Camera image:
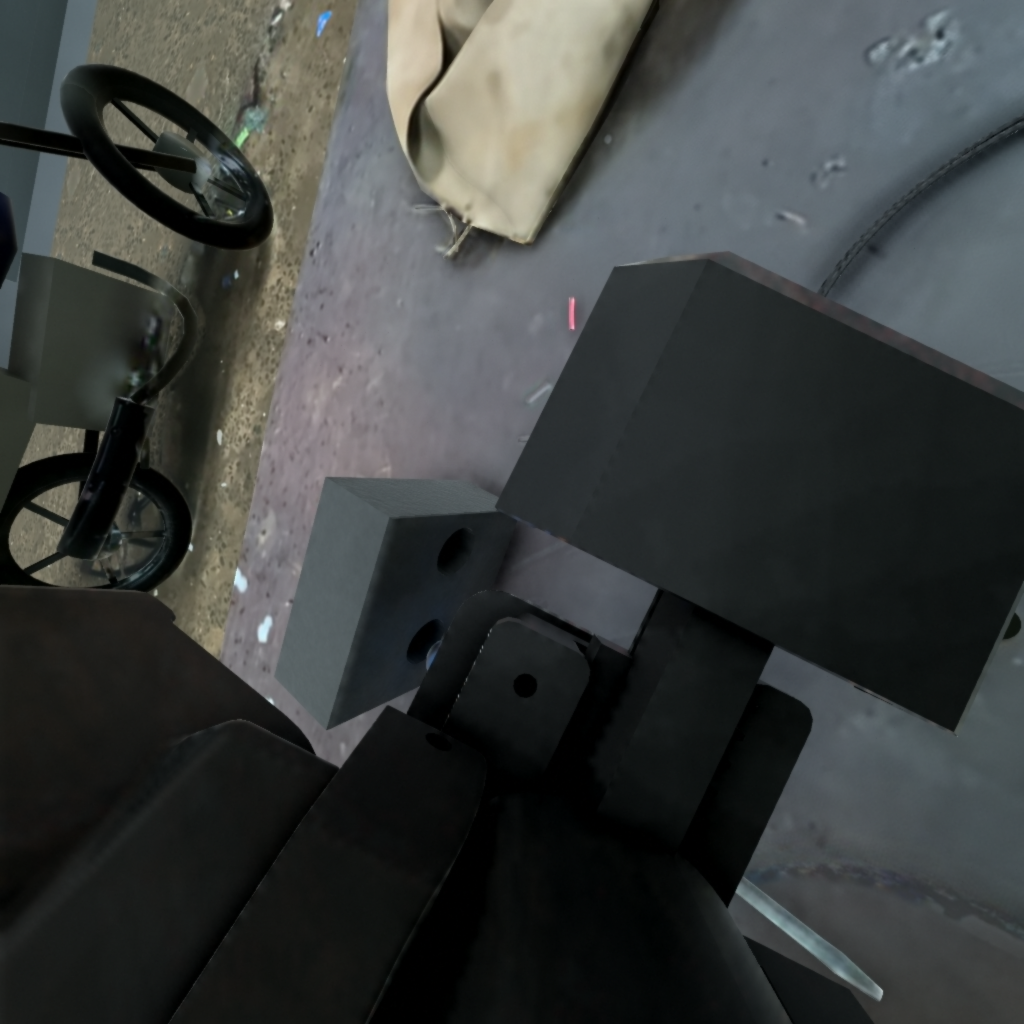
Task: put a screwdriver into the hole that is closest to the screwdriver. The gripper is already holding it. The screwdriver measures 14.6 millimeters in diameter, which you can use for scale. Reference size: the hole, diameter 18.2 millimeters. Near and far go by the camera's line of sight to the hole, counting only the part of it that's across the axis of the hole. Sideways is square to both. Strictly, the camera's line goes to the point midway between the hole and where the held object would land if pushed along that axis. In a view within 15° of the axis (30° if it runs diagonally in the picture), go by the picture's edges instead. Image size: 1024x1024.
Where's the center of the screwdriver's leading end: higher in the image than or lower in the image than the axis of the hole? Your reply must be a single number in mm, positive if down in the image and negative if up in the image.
1
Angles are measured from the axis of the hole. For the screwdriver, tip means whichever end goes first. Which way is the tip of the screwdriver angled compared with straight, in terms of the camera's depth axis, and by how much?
Away from the camera, 4°
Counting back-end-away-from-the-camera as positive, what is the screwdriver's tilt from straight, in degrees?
-4 degrees
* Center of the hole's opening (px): [426, 641]
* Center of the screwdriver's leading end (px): [435, 650]
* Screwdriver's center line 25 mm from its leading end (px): [486, 691]
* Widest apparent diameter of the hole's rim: 54 px
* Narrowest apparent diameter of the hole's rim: 25 px
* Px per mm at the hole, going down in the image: 2.9
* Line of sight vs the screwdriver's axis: 59°
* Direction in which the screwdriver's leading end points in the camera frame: [-0.75, -0.39, 0.53]
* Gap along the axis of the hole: 5 mm
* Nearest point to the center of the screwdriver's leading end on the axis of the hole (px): [436, 649]
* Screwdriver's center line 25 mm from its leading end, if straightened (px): [488, 691]
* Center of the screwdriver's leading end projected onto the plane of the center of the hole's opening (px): [425, 642]
